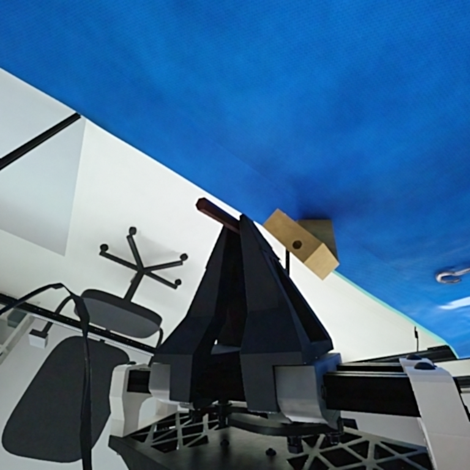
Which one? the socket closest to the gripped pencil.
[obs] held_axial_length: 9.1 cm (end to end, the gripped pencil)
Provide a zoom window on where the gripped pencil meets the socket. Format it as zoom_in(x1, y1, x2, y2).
zoom_in(230, 210, 330, 310)
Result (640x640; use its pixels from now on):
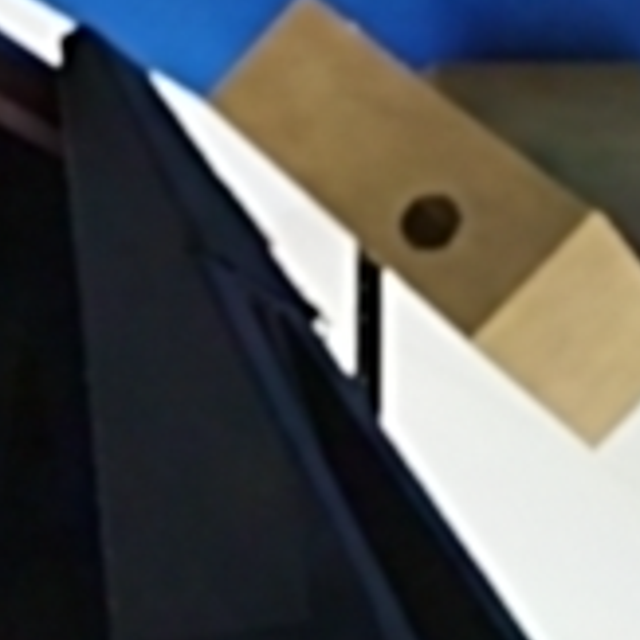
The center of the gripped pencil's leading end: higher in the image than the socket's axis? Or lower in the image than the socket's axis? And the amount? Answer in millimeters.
lower, 3.8 mm
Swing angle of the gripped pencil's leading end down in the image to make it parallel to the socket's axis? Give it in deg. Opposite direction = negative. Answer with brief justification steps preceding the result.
Leading end at [274, 244]
50 mm back along its center line: [81, 124]
If it were straight, that would be at [55, 72]
The difference has a component of 57.8 px down in the image
At about 9.02 px/mm, that's 57.8 / 9.02 = 6.4 mm
Its tail end leans asin(6.4 / 50) = 7° that way, so its leading end points up in the image
So: 7
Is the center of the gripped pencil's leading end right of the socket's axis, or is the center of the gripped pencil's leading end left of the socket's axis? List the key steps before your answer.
Leading end at [274, 244], socket at [430, 222]
Gap along the axis ≈ 12.4 mm
Pushed straight in, it lands at [315, 276]
Its miss has a component of 120.4 px left
Scale that way ≈ 7.7 px/mm
Offset = 120.4 / 7.7 = 15.6 mm
So: left
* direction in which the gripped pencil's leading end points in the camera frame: [0.50, 0.27, 0.82]
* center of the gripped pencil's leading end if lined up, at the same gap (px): [393, 186]
